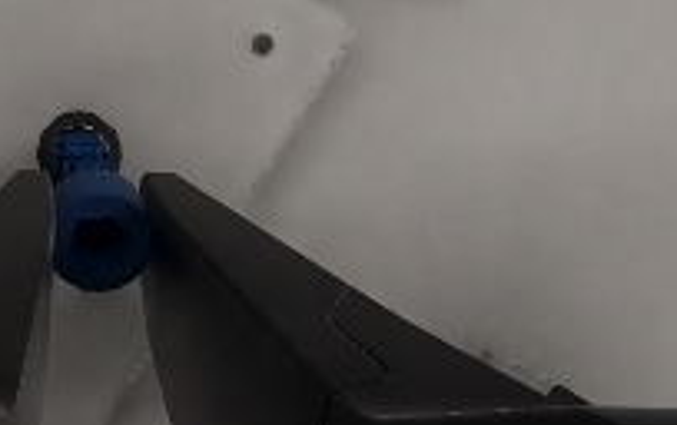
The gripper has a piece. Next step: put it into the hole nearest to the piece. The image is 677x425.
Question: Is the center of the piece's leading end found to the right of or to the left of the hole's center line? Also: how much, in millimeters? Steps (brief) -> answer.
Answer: Leading end at [80, 156], hole at [79, 153]
Gap along the axis ≈ 3.2 mm
Pushed straight in, it lands at [79, 156]
Its miss has a component of 0.2 px to the right
Scale that way ≈ 6.64 px/mm
Offset = 0.2 / 6.64 = 0.0 mm
Answer: 0.0 mm
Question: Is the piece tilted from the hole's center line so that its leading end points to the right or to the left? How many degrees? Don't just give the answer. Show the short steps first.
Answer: Leading end at [80, 156]
20 mm back along its center line: [92, 213]
If it were straight, that would be at [83, 155]
The difference has a component of 8.9 px to the right
At about 8.02 px/mm, that's 8.9 / 8.02 = 1.1 mm
Its rear end leans asin(1.1 / 20) = 3° that way, so its leading end points to the left
Answer: 3° left
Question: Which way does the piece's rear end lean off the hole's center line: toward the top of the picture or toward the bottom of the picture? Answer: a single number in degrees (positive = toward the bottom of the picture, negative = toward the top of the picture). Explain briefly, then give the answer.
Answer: Leading end at [80, 156]
20 mm back along its center line: [92, 213]
If it were straight, that would be at [83, 155]
The difference has a component of 57.8 px toward the bottom of the picture
At about 8.04 px/mm, that's 57.8 / 8.04 = 7.2 mm
Its rear end leans asin(7.2 / 20) = 21° that way, so its leading end points toward the top of the picture
Answer: 21
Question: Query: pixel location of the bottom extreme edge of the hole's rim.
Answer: [79, 183]
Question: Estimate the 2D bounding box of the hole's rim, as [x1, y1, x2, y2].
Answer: [50, 124, 108, 182]
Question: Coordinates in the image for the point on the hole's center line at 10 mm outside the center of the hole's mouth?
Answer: [80, 153]
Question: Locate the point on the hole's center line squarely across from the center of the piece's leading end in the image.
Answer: [79, 153]
